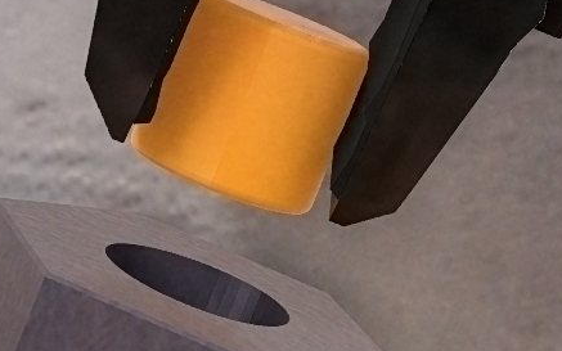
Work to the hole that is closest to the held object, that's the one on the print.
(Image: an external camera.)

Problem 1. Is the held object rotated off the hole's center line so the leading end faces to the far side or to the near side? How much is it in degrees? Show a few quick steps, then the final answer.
If it were straight, the held object would be seen about 79° from end-on
It's seen about 81° from end-on
Its back end leans 81 - 79 = 2° to the far side, so its leading end points to the near side
=> 2 deg to the near side

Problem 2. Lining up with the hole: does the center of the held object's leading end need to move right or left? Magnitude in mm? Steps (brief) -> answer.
Leading end at (218,179), hole at (197,283)
Gap along the axis ≈ 15.2 mm
Pushed straight in, it lands at (179,276)
Its miss has a component of 20.0 px left
Scale that way ≈ 7.03 px/mm
Offset = 20.0 / 7.03 = 2.8 mm
=> 2.8 mm right
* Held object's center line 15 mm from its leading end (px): (257,81)
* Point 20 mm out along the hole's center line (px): (249,155)
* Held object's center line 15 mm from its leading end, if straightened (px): (257,82)
